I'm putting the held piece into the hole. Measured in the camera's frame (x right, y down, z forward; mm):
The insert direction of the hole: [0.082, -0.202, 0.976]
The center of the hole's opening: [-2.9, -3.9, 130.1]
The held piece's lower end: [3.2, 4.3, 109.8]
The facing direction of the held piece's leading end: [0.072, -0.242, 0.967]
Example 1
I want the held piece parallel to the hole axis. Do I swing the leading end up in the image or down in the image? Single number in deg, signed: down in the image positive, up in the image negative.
2
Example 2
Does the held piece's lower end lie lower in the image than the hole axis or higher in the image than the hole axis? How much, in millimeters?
3.9 mm lower
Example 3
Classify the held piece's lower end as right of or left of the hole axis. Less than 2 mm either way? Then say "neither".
right
